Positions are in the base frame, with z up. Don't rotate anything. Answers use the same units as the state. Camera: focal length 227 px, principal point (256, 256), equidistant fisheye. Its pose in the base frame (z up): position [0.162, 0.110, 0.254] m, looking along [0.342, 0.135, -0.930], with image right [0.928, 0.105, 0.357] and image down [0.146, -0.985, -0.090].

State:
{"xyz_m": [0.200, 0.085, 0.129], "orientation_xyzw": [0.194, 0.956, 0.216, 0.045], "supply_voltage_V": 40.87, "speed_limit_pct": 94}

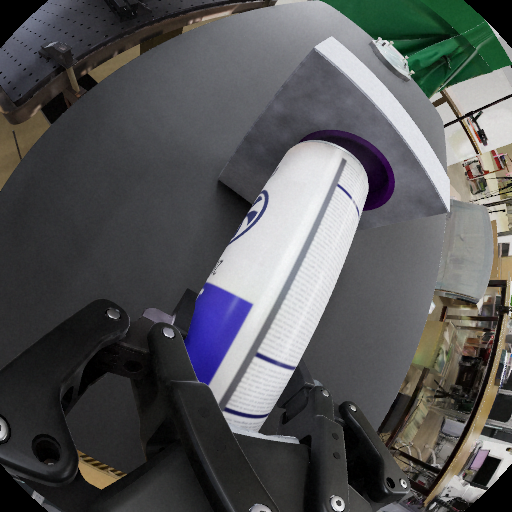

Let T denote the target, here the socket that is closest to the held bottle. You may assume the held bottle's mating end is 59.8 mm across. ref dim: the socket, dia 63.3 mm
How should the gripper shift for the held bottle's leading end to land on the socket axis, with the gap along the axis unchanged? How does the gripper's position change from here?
[0.007, -0.003, 0.007]
